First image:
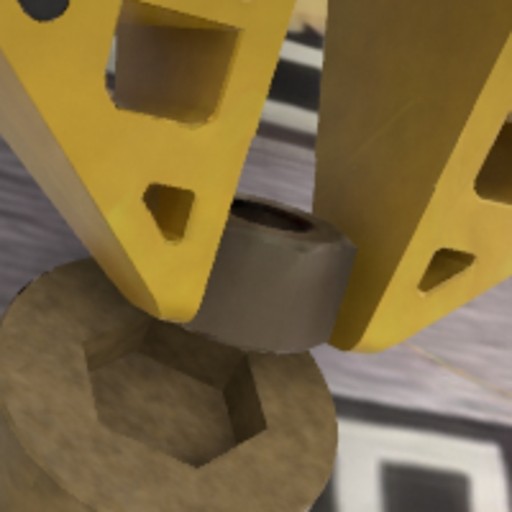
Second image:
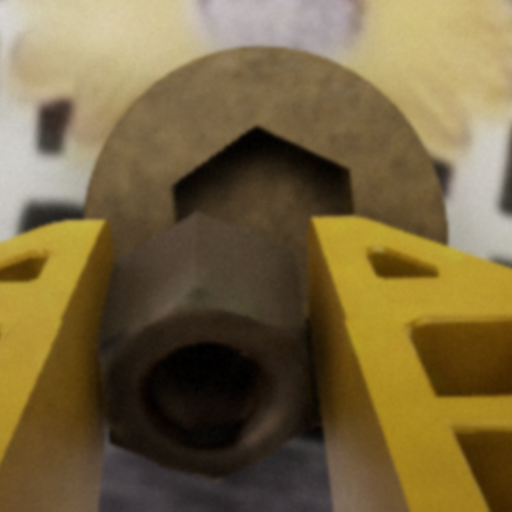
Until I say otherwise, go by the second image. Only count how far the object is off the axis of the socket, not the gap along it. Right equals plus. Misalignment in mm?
-6.3 mm
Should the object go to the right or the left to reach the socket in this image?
The right
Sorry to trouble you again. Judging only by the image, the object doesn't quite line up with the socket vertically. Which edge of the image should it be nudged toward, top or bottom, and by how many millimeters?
Top, 5.9 mm
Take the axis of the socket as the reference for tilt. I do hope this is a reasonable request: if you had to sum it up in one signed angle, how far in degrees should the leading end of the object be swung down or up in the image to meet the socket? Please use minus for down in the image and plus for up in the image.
-29°
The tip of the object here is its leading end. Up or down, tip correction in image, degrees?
Down 29°
